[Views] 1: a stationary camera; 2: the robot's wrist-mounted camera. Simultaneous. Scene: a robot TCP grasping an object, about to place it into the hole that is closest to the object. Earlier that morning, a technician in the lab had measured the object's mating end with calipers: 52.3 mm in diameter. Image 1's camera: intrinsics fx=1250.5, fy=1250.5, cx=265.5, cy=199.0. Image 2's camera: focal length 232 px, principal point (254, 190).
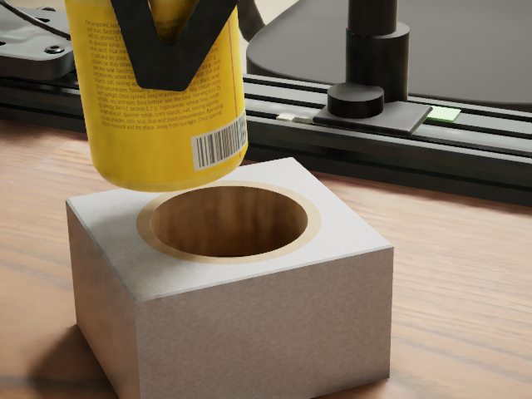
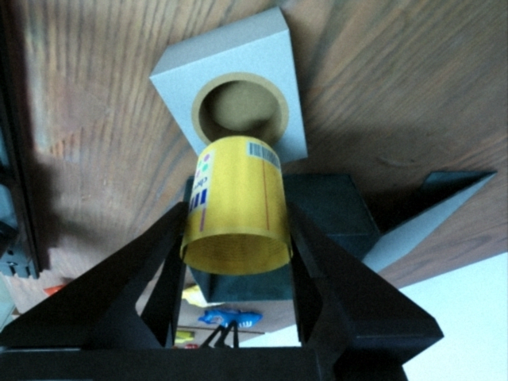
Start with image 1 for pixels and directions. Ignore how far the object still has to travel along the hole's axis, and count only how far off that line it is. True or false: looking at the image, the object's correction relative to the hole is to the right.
True

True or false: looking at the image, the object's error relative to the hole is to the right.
False

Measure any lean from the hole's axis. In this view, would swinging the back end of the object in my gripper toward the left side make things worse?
Yes

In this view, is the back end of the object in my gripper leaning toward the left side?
Yes

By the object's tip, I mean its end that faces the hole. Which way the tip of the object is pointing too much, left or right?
It points too much to the right.
